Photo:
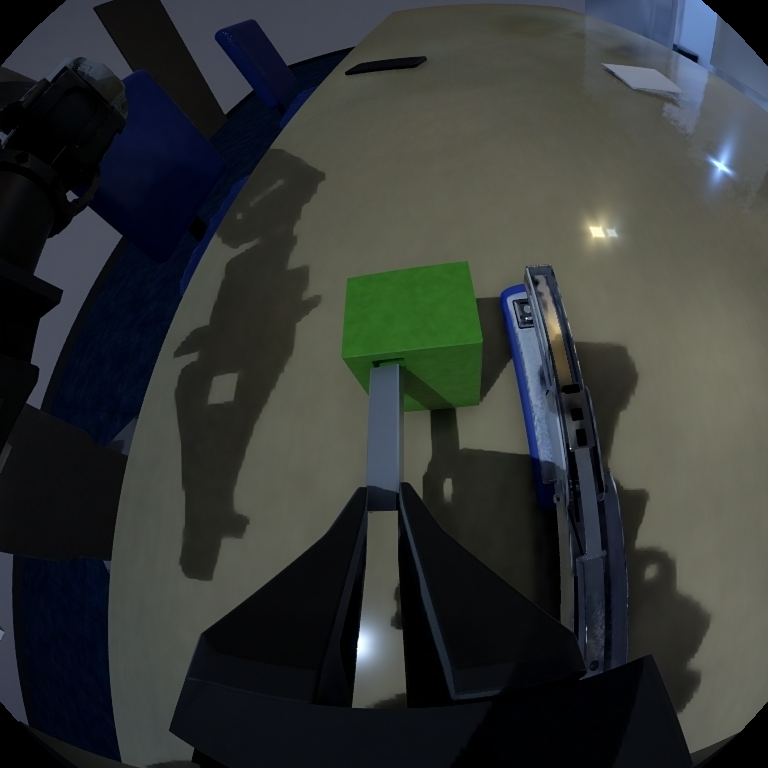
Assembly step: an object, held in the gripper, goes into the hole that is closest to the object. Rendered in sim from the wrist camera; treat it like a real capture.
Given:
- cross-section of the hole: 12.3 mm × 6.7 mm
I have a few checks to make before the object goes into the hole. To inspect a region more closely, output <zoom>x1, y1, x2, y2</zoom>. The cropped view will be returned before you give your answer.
<zoom>310, 340, 460, 490</zoom>
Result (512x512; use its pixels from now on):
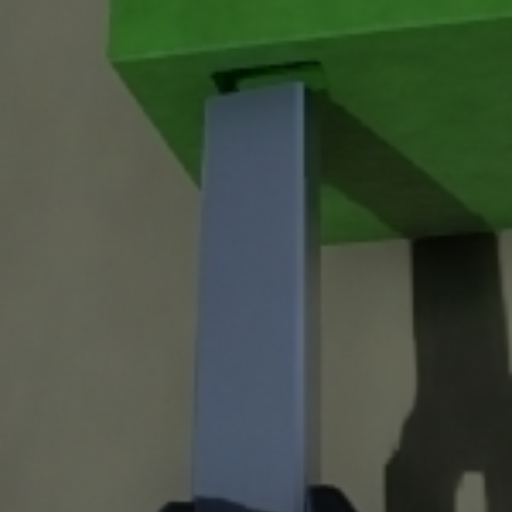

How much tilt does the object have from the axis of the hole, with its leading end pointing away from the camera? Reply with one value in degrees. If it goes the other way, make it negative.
3

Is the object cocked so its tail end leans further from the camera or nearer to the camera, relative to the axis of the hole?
nearer

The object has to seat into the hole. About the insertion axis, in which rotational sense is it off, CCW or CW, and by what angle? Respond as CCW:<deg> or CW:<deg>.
CCW:8

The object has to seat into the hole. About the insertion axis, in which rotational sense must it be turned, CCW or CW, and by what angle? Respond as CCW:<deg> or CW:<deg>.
CW:8

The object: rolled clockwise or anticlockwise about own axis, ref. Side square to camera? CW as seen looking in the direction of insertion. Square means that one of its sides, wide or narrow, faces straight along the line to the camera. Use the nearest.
anticlockwise

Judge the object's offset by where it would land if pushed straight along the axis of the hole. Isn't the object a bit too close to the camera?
No
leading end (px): (261, 102)
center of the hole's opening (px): (270, 80)
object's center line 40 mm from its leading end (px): (255, 456)
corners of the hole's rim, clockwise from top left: (208, 72), (320, 59), (331, 88), (223, 99)
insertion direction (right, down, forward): [0.00, -0.91, 0.42]
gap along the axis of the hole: 1.2 mm
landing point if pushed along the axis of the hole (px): (261, 93)
